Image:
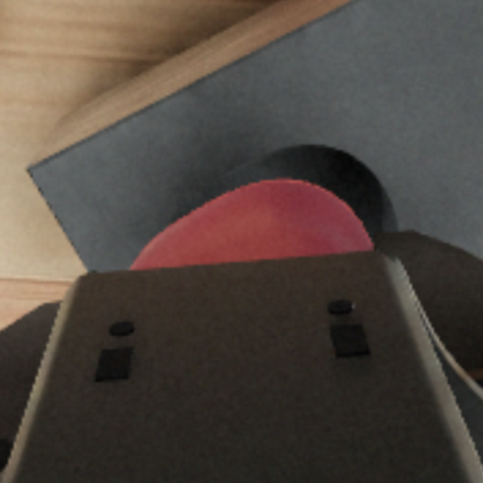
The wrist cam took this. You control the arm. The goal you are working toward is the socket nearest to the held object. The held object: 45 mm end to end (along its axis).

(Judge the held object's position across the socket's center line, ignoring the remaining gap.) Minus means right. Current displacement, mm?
5.0 mm
